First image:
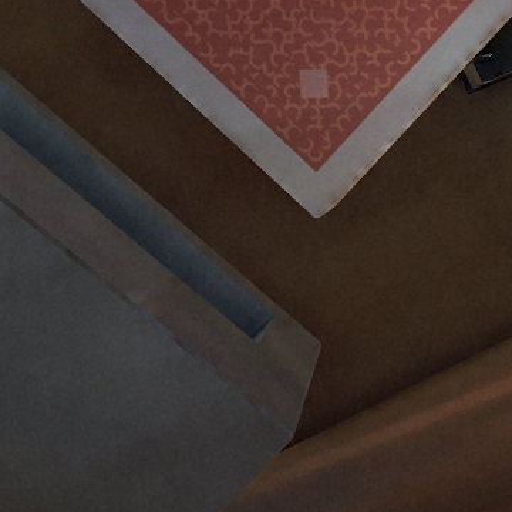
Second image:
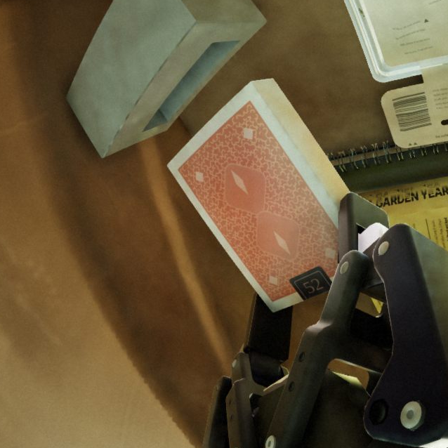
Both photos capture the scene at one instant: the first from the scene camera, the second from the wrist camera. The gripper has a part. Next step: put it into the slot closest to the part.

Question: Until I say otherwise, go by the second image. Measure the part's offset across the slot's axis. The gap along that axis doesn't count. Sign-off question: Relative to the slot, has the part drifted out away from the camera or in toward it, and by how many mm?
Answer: In toward the camera, 6.7 mm
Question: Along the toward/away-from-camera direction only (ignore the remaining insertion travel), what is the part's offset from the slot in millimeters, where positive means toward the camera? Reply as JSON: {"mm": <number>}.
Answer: {"mm": 6.7}
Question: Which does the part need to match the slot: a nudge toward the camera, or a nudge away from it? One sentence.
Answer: It needs a nudge away from the camera.
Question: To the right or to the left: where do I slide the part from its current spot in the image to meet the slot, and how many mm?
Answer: To the left, 1.7 mm
